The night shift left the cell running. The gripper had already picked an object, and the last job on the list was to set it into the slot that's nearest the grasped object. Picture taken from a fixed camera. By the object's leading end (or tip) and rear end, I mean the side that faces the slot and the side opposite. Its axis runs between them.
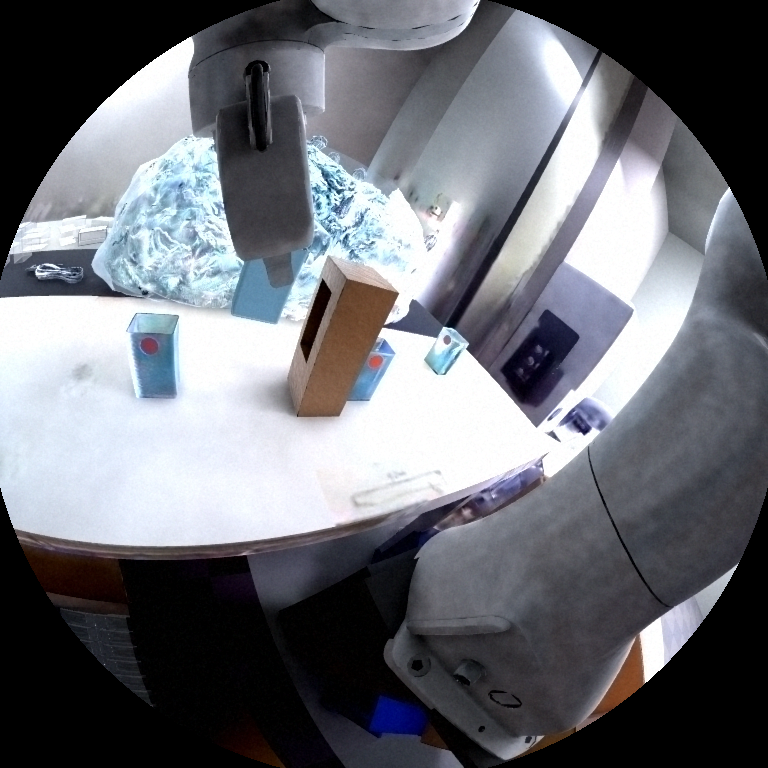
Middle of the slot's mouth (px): (313,321)
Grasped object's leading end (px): (289,283)
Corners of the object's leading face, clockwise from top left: (304,241), (309,252), (277,325), (274,308)
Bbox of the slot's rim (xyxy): [299, 277, 332, 364]
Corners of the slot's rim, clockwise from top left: (322,277), (332,293), (306,364), (299,344)
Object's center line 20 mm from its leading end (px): (267,276)
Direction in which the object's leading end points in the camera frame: [0.77, 0.12, 0.62]
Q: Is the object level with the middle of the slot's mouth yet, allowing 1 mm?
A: No
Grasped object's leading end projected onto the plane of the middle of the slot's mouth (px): (317,288)
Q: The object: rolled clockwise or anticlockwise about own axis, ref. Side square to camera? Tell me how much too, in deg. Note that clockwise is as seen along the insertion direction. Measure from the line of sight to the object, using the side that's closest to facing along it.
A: 21° clockwise
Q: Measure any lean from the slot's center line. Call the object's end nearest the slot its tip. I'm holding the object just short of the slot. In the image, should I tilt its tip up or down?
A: Up
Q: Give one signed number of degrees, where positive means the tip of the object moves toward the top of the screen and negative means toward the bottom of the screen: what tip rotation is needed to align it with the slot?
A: 5
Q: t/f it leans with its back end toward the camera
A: true
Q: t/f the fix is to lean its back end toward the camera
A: false
